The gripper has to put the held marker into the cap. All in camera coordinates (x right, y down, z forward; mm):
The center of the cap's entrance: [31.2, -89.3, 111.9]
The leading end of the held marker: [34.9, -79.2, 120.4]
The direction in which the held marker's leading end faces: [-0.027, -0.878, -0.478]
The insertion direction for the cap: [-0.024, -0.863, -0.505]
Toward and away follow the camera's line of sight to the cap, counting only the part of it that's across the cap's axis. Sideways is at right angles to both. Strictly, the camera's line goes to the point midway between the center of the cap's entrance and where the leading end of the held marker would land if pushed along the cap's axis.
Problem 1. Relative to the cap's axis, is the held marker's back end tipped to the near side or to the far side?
Near side
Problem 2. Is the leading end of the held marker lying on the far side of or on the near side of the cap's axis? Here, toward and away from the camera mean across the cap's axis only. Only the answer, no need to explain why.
Far side
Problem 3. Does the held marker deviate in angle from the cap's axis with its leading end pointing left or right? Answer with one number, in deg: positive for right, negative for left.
-1
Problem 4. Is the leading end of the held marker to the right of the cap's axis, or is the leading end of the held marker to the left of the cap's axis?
Right
